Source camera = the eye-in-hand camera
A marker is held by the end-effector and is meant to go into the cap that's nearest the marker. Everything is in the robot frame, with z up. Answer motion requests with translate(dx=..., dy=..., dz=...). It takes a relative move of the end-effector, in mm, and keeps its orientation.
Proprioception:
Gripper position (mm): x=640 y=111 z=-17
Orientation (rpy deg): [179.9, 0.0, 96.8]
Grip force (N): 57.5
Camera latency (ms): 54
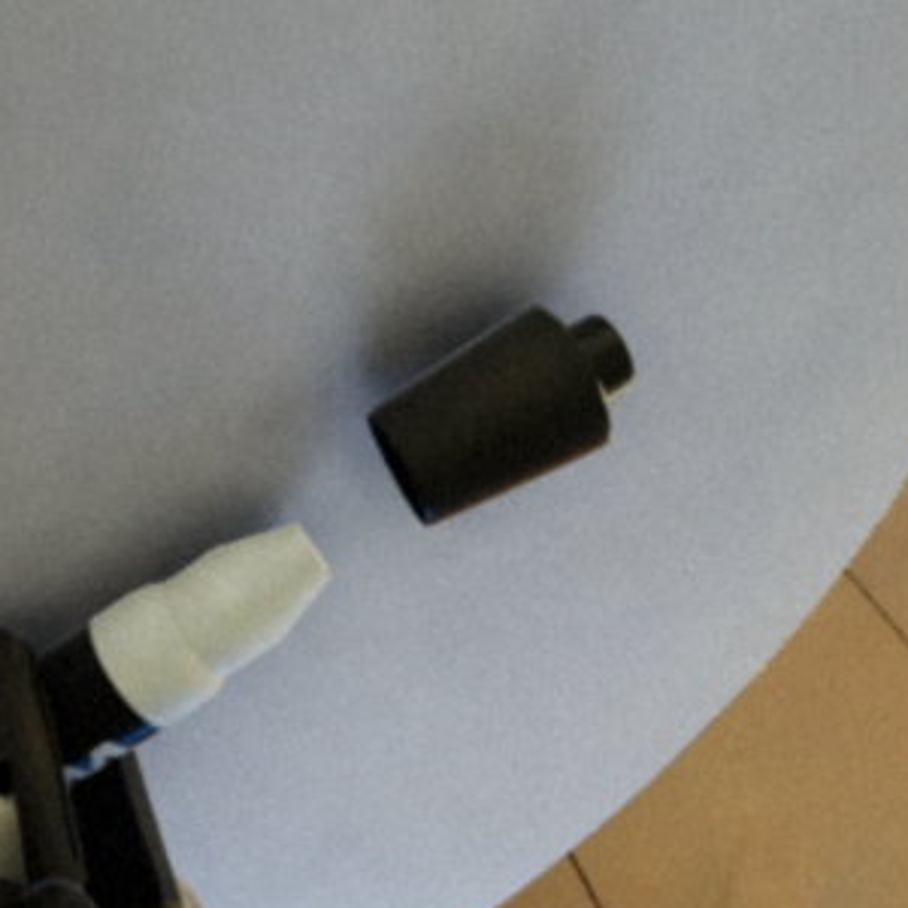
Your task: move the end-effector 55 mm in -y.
translate(dx=0, dy=-55, dz=0)
